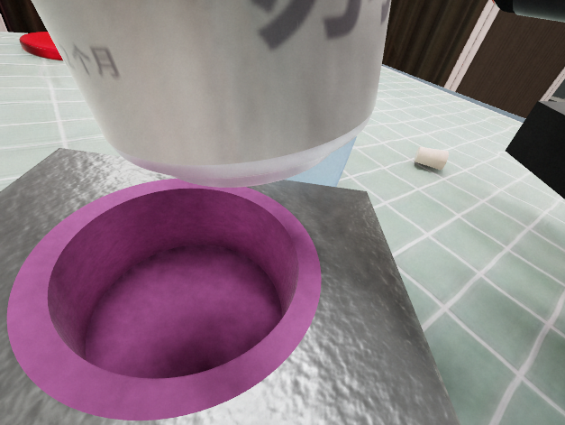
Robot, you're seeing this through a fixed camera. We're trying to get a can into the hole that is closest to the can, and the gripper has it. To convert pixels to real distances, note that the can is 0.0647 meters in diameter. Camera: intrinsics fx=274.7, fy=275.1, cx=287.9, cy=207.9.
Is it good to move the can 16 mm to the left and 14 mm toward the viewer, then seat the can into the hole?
Not yet. Swing the can's tail end 13° to the right, pivoting on its leading end. Then make that move, and slide it straight in.
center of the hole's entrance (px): x=189, y=254
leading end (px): x=249, y=135
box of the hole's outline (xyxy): [47, 188, 298, 378]
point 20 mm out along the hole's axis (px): x=186, y=203
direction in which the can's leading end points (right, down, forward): [0.06, 0.76, 0.65]
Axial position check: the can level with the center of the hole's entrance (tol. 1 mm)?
no
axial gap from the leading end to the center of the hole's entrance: 34 mm
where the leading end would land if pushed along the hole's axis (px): x=240, y=223
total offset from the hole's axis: 21 mm
